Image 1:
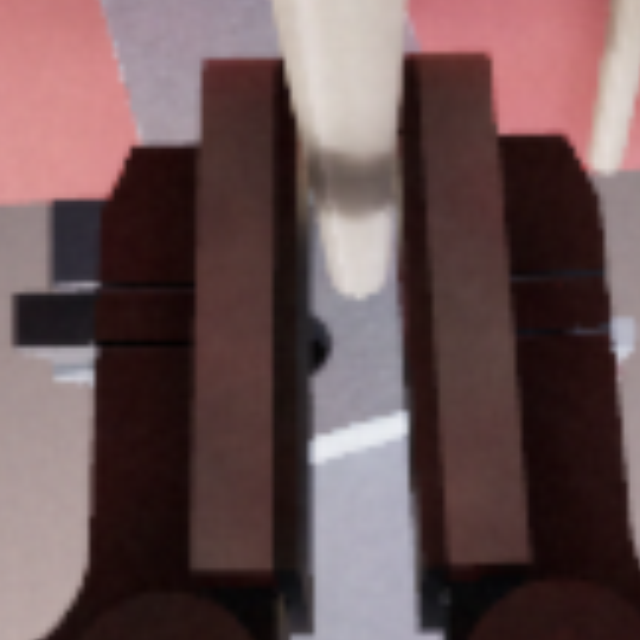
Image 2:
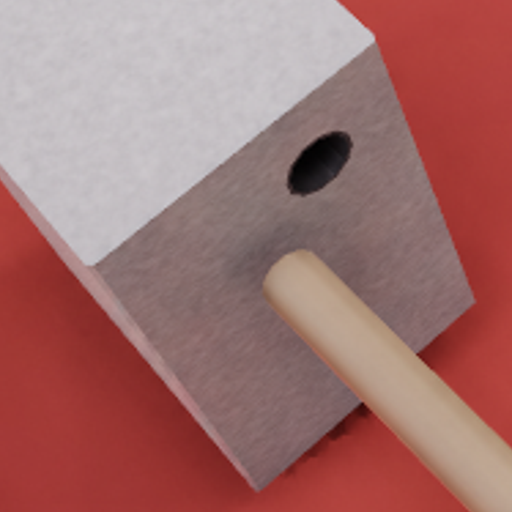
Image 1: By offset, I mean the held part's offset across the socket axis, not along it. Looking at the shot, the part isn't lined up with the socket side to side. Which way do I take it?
Left

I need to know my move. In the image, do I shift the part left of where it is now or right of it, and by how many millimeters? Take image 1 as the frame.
Left of it, 7 mm

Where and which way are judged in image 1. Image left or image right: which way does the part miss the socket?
Image right

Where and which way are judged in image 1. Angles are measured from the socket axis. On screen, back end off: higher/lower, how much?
Lower, 3°

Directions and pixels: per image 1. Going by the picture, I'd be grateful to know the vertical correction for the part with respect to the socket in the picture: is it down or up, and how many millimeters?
Down, 8 mm

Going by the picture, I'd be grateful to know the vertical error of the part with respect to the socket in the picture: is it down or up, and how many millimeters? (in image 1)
Up, 8 mm
